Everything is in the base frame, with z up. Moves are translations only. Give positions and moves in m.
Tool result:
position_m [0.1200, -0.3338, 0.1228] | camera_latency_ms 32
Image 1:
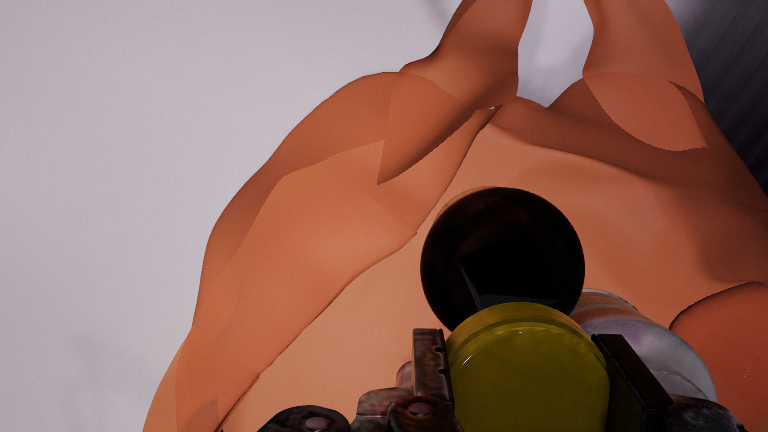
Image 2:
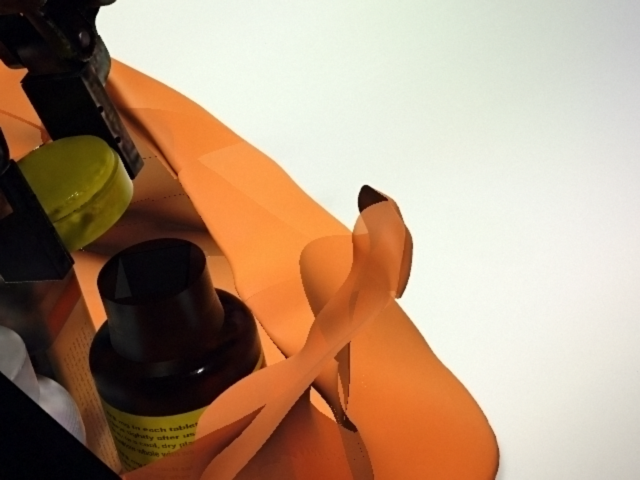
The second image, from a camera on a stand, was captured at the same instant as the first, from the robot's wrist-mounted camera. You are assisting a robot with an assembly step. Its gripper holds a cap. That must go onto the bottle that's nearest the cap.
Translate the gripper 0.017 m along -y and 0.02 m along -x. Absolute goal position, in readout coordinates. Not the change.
[0.1000, -0.3508, 0.1228]
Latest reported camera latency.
32 ms
